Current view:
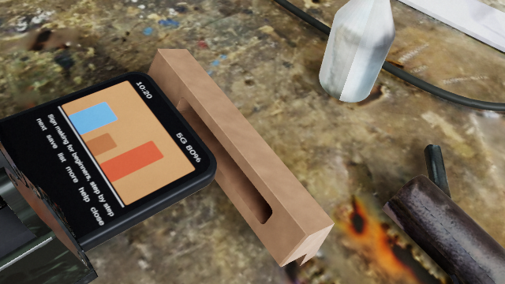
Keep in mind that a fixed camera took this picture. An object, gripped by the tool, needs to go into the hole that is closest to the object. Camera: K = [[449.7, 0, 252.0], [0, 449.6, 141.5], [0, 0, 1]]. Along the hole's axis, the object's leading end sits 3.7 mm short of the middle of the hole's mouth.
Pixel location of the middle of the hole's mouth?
(220, 156)
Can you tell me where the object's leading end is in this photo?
(181, 118)
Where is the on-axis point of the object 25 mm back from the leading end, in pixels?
(139, 137)
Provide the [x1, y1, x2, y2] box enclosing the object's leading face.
[148, 73, 219, 168]
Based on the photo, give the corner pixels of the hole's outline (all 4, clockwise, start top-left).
(182, 94), (274, 211), (262, 226), (174, 110)
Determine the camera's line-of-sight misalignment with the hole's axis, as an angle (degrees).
47.8
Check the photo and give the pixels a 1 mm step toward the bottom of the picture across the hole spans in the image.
1.9
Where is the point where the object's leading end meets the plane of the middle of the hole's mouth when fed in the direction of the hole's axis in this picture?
(186, 118)
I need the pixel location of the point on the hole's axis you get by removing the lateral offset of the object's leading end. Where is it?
(214, 157)
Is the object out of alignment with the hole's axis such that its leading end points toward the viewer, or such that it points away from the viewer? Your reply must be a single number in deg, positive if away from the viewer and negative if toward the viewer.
-17.2
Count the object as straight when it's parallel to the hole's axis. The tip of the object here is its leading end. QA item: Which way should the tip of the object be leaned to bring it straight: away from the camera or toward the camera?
The tip should be leaned 17.2° away from the camera.
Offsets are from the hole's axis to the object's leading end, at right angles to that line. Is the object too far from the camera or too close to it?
Too far from the camera, by 21.5 mm.
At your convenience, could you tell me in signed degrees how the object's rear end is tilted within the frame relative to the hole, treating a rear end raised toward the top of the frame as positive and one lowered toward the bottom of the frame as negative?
-15.3°
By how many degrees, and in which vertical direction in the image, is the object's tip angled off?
15.3° up
